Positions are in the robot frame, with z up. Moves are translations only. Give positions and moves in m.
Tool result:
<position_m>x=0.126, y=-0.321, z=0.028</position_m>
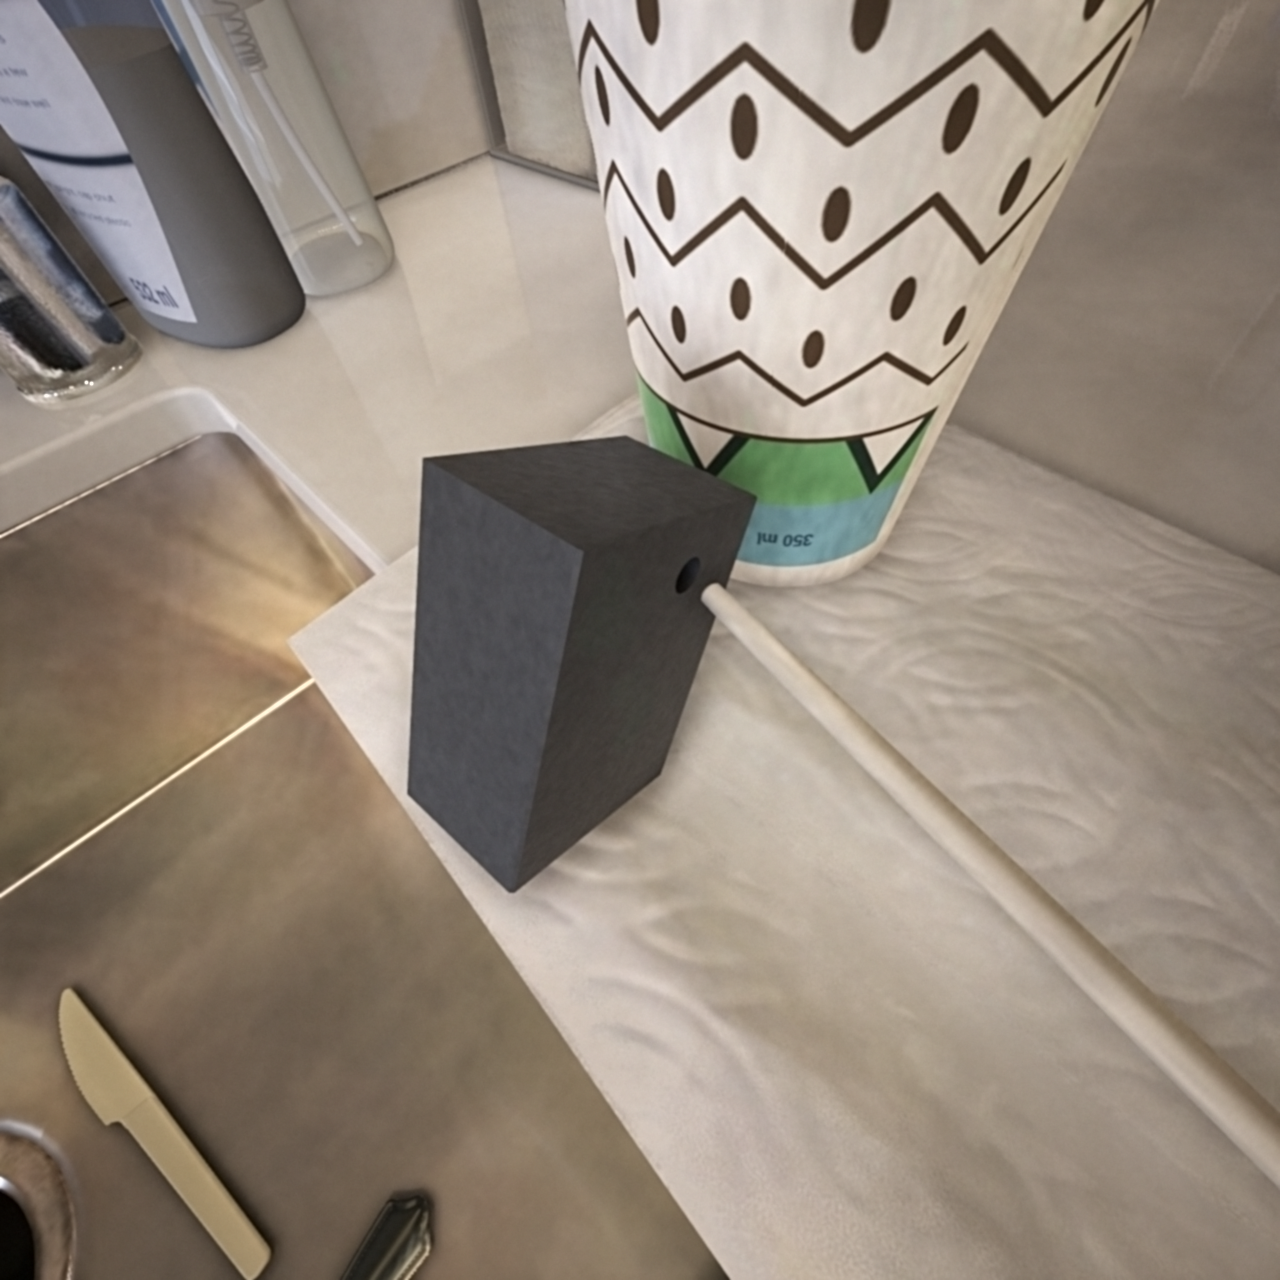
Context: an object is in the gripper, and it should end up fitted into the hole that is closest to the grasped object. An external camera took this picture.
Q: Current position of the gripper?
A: x=0.126, y=-0.321, z=0.028
